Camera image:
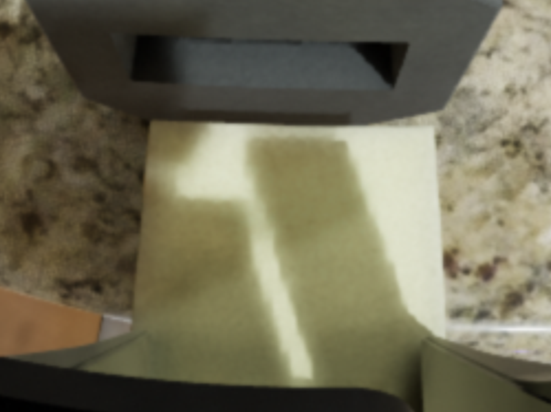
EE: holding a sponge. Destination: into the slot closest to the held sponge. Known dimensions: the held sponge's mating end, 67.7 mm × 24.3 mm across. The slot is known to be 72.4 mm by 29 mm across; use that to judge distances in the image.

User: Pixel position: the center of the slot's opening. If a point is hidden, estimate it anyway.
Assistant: [260, 65]
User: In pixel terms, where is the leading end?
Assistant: [291, 139]
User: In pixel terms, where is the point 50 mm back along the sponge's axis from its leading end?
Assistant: [286, 340]
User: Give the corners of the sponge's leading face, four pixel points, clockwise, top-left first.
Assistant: [149, 117], [435, 123], [416, 154], [163, 148]
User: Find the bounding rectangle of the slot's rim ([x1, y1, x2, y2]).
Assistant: [109, 32, 411, 89]
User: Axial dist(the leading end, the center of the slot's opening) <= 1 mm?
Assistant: no
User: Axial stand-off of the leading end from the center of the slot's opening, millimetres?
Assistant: 18 mm
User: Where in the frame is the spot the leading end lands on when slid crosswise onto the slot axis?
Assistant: [256, 132]
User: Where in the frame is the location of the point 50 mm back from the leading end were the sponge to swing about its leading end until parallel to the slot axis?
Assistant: [285, 340]
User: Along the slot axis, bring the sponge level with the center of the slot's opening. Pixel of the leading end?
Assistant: [293, 73]
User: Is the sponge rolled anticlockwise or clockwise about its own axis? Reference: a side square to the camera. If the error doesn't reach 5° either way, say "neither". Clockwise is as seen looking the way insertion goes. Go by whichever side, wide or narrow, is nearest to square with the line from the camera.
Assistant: neither
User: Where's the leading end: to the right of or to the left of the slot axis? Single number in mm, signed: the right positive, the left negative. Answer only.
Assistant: 9
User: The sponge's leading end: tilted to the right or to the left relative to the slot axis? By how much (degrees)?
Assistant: 0°
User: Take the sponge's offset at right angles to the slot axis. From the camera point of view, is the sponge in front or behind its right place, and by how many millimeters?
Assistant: Behind, 5 mm
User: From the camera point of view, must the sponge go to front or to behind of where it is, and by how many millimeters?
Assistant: To front, 5 mm
